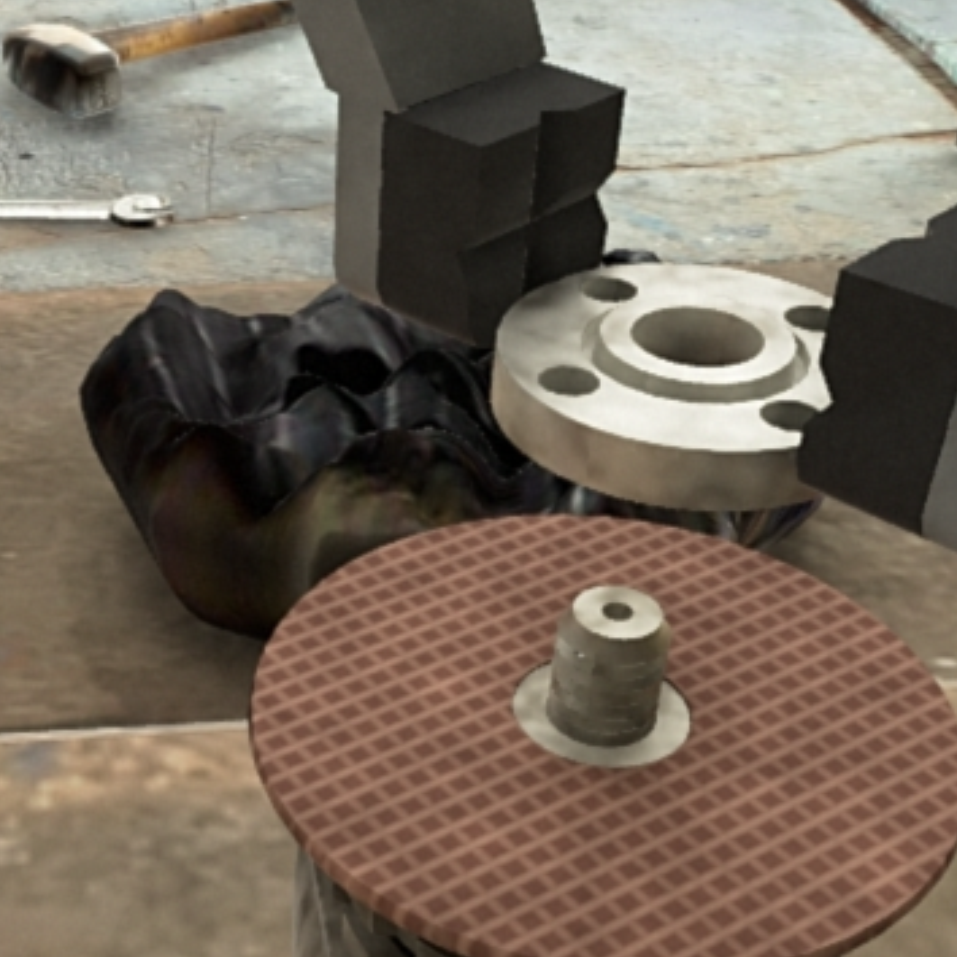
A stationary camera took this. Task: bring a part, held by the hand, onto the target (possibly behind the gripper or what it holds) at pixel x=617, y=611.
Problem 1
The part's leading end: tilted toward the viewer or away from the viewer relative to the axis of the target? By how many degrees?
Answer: 0°

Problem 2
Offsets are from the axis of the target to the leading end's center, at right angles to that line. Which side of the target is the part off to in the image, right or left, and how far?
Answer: Right, 2.5 mm

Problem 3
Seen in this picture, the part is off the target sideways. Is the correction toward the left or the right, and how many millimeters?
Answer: Toward the left, 2.5 mm

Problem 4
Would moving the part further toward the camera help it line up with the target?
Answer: No

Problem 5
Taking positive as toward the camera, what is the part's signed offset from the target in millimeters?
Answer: +0.7 mm

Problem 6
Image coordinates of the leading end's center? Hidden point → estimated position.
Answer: (684, 406)

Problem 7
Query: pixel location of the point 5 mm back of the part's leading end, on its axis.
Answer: (695, 348)

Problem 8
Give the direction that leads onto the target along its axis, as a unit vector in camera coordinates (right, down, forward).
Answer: [0.01, 0.77, 0.64]

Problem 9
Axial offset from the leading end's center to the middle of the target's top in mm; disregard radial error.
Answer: 20.7 mm

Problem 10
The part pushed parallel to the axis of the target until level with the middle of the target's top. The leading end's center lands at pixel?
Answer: (645, 621)
